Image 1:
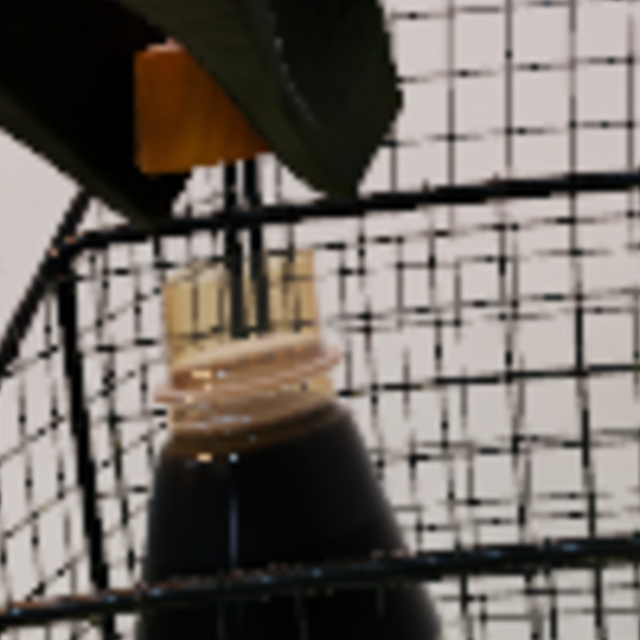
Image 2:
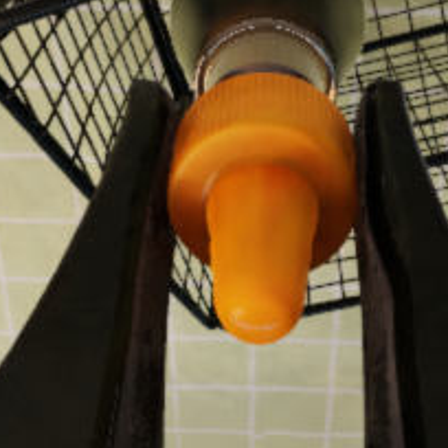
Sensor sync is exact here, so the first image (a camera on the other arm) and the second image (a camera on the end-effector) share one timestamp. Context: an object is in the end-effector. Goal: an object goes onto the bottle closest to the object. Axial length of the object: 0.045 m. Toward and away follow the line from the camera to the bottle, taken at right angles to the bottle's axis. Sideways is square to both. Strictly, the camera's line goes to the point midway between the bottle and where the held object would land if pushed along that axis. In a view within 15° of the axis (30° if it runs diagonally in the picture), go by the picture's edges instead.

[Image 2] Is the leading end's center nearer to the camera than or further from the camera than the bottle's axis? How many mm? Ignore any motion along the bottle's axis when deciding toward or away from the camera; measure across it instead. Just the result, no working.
nearer, 1.9 mm
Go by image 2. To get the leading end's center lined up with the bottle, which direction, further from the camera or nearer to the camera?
further
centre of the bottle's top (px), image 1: [245, 353]
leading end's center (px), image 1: [237, 151]
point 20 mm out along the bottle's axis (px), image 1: [233, 226]
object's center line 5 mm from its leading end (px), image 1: [234, 119]
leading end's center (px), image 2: [264, 153]
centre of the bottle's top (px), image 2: [265, 95]
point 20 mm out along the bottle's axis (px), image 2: [263, 135]
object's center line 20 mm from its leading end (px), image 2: [262, 215]
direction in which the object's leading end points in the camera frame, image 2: [0.03, -0.48, 0.88]
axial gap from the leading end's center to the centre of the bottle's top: 31.3 mm
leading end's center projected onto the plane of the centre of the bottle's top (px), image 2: [266, 86]
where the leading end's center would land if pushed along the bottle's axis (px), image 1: [254, 350]
